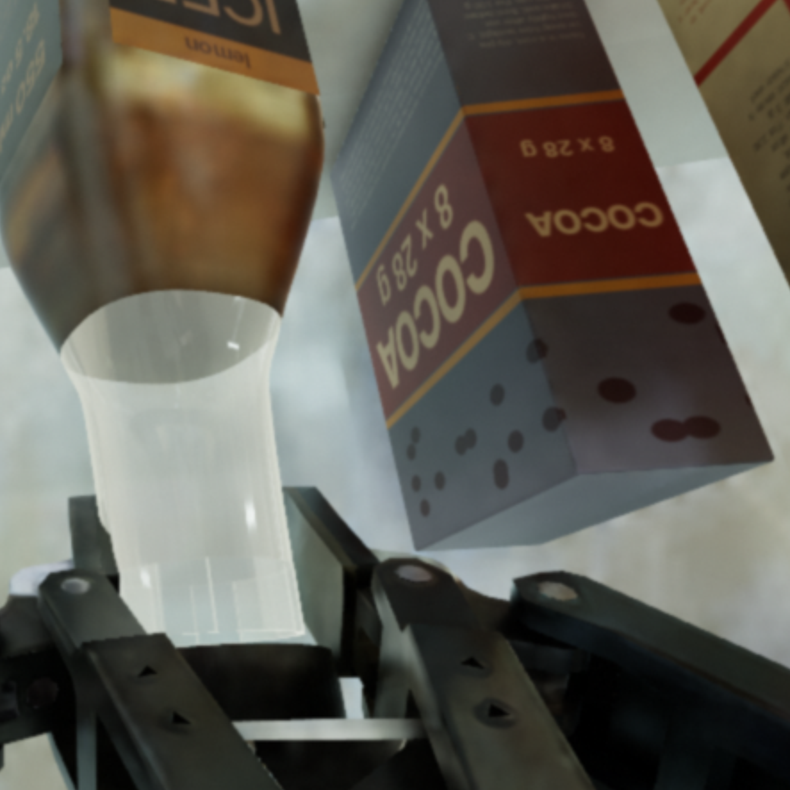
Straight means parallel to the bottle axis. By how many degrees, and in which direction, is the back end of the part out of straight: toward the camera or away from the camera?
4.2°, toward the camera
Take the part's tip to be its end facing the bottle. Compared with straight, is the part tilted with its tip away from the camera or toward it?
It's tilted with its tip away from the camera.
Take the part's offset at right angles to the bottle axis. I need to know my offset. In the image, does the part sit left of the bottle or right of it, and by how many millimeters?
Right of it, 1.7 mm
